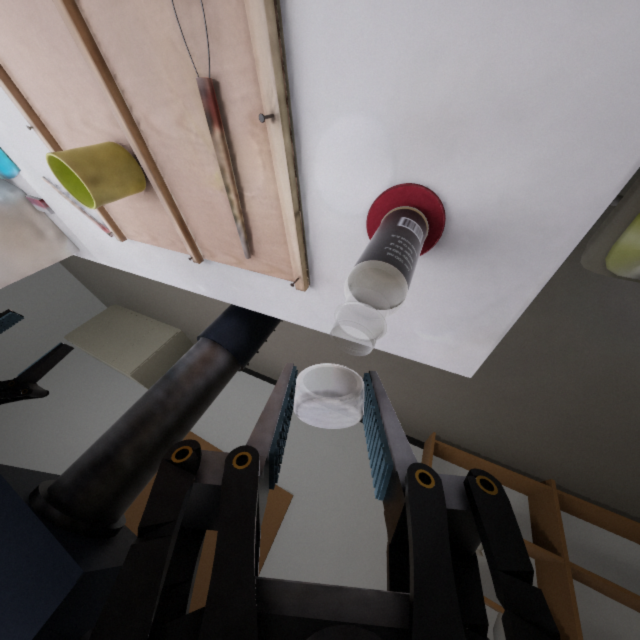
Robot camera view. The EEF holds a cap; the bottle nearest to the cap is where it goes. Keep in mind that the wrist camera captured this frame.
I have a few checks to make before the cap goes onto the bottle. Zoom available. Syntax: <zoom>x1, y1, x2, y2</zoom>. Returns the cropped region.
<zoom>270, 270, 440, 440</zoom>
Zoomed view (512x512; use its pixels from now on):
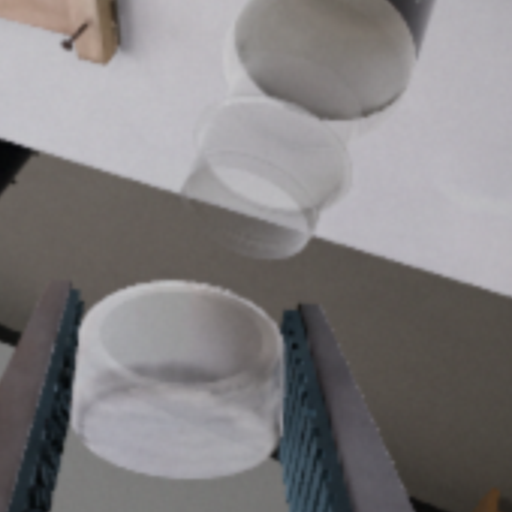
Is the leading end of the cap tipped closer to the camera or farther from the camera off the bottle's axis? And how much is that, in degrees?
11 degrees farther
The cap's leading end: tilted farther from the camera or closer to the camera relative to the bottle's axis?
farther
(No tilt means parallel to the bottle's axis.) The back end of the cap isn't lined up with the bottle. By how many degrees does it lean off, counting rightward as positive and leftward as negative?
+19°
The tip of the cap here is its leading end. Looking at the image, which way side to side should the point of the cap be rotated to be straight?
Right
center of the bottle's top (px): x=247, y=206
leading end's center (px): x=180, y=341
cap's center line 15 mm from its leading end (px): x=176, y=409
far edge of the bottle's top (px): x=230, y=241
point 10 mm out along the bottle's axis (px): x=232, y=237
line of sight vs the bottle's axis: 54 degrees
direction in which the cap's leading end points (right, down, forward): [0.09, -0.66, 0.75]
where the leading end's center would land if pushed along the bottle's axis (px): x=243, y=209
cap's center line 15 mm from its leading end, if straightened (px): x=149, y=406
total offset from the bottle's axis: 0.18 cm
